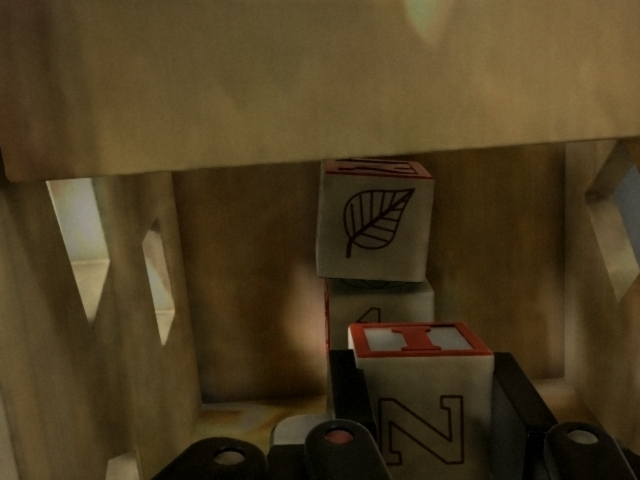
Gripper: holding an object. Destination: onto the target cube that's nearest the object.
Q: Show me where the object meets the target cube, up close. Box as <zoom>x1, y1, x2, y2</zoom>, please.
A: <zoom>260, 200, 540, 480</zoom>
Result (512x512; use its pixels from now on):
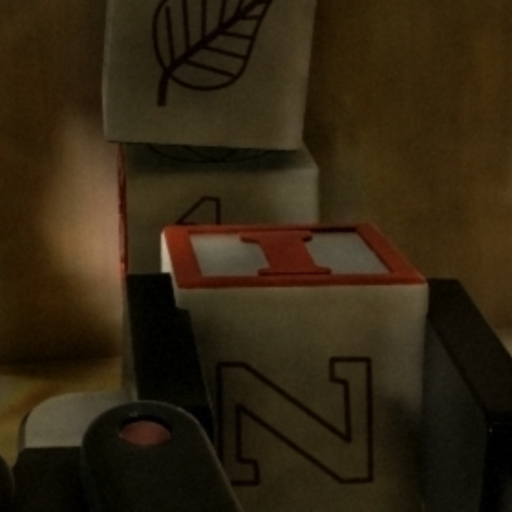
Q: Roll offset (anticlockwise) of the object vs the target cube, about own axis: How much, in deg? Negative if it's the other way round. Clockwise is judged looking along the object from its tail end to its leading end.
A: -1
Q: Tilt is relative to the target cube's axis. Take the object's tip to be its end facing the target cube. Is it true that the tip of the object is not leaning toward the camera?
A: Yes
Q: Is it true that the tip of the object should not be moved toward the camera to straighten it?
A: No
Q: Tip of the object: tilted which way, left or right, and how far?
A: 2° to the left
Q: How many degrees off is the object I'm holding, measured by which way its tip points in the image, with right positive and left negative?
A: -2°
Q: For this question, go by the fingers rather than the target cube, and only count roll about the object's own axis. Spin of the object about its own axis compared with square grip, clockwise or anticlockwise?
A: Anticlockwise
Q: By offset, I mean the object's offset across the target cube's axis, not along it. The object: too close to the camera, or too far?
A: Too far
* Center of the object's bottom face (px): [267, 331]
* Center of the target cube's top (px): [222, 263]
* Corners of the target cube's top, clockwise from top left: [121, 174], [322, 168], [319, 349], [126, 355]
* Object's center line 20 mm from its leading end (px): [290, 381]
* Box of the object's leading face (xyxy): [161, 220, 375, 440]
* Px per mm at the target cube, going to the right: 6.4
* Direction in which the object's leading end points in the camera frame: [-0.03, -0.13, 0.99]
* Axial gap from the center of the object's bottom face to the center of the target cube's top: 23.2 mm
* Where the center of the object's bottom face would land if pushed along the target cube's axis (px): [248, 266]
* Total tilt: 7°
